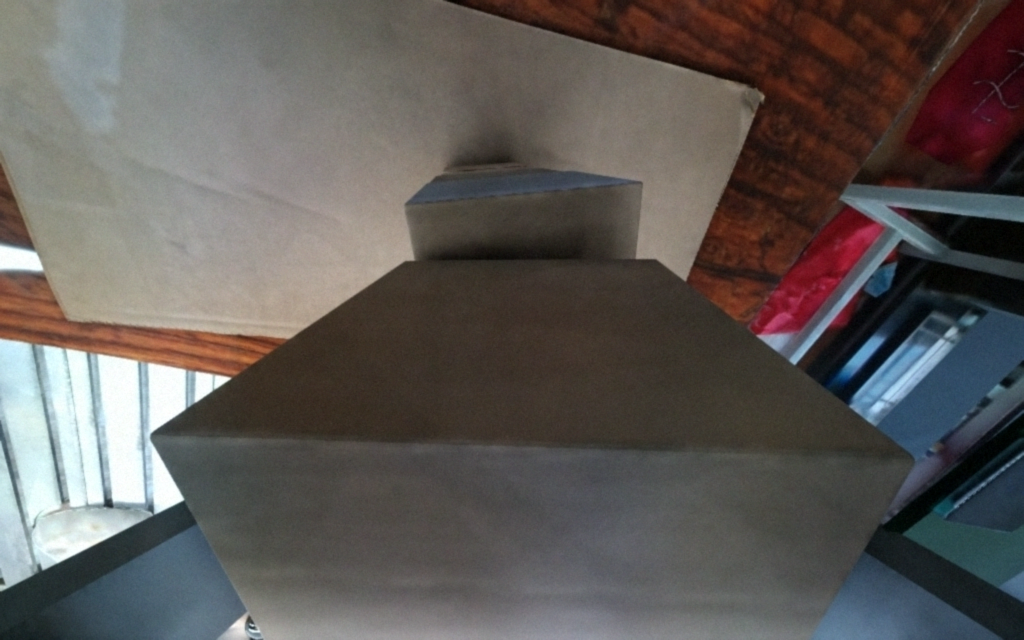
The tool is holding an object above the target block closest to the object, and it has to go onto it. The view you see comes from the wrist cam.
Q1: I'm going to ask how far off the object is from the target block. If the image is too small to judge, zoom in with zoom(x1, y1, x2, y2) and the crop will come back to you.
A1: zoom(170, 0, 800, 630)
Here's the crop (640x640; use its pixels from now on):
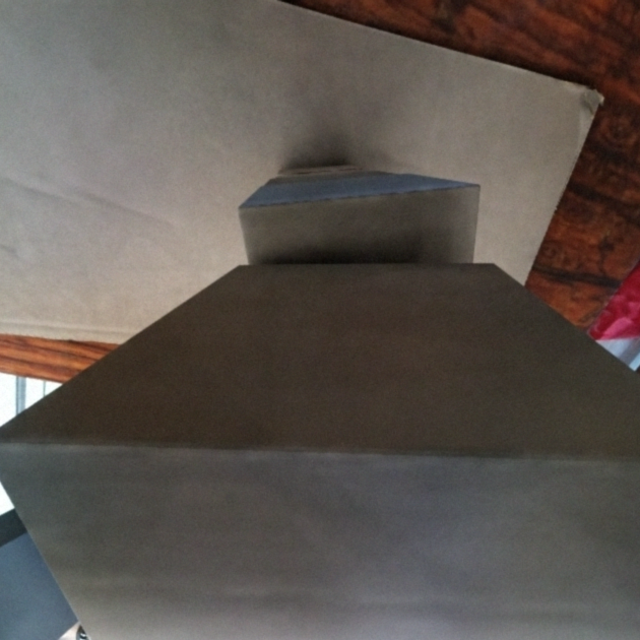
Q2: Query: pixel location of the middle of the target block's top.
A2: [368, 313]
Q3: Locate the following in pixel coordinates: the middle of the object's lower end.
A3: [363, 376]
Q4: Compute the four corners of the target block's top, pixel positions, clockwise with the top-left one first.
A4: [233, 206], [482, 183], [463, 388], [277, 416]
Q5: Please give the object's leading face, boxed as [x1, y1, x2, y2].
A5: [237, 262, 494, 466]
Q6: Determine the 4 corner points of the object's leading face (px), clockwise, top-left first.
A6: [237, 263], [494, 262], [464, 466], [267, 459]
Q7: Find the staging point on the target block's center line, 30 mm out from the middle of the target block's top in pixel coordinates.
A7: [398, 375]
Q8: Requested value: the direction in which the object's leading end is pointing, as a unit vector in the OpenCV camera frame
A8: [0.07, -0.40, 0.92]
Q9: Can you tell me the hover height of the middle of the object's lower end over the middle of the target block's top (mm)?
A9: 9
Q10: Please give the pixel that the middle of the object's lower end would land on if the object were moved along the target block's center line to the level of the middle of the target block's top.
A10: [357, 357]
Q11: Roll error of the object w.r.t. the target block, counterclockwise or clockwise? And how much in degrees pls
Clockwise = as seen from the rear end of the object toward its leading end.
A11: 3° clockwise
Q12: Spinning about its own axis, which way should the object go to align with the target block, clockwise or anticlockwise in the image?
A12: It should go anticlockwise.
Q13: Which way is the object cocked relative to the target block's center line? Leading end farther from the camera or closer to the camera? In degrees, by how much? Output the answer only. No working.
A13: 6° farther
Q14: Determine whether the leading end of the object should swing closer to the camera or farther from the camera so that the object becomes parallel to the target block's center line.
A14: closer
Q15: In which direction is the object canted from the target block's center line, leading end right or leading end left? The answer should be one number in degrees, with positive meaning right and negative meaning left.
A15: +10
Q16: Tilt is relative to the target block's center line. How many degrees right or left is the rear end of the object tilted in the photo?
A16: 10° left.
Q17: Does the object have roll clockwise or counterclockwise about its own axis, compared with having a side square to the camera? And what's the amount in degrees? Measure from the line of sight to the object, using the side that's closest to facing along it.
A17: 2° counterclockwise
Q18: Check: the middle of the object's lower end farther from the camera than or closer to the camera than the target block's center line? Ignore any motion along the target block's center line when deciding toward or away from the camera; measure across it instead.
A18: farther
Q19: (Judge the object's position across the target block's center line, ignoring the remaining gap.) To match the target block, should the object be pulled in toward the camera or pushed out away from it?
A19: Pulled in
